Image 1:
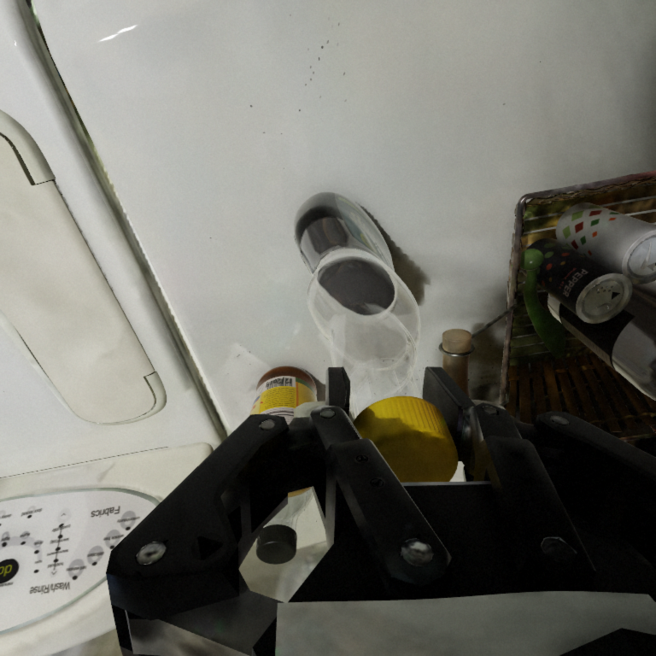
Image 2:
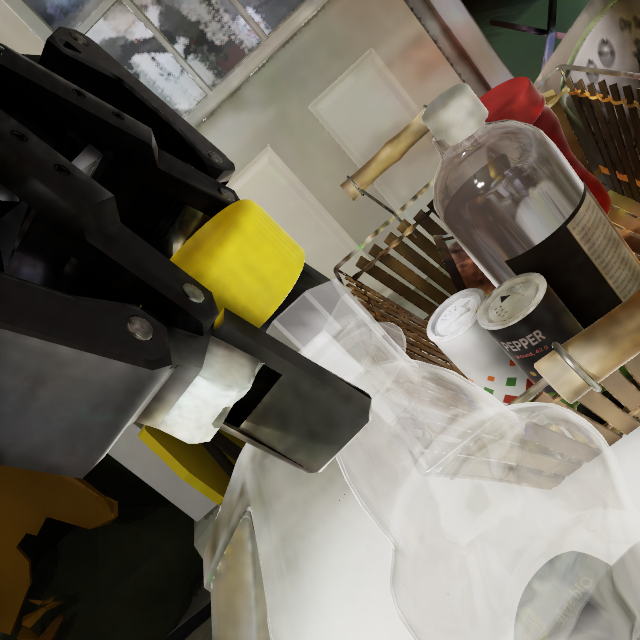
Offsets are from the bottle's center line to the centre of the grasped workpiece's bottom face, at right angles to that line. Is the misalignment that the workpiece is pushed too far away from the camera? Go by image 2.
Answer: Yes

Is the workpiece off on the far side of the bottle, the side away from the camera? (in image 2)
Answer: Yes

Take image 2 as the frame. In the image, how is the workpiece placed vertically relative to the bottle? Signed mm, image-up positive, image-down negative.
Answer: -4 mm

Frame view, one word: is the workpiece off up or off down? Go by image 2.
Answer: down

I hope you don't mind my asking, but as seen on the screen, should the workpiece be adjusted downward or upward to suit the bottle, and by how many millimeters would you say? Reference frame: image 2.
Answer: Upward, 4 mm
